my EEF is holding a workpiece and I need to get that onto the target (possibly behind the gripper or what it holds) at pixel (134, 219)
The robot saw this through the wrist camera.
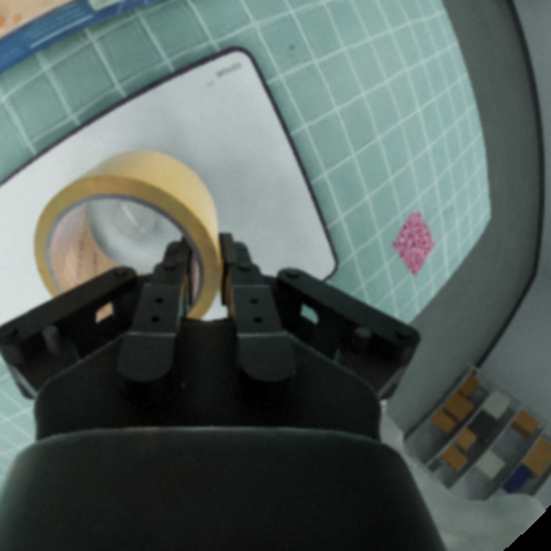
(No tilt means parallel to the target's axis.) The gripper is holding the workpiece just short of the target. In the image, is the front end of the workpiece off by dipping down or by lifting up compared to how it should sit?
up

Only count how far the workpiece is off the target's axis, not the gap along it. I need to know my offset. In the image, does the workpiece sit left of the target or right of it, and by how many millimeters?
Right of it, 4.9 mm

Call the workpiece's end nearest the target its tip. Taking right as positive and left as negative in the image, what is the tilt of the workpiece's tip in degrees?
14°

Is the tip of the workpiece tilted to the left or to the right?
The tip is tilted to the right.
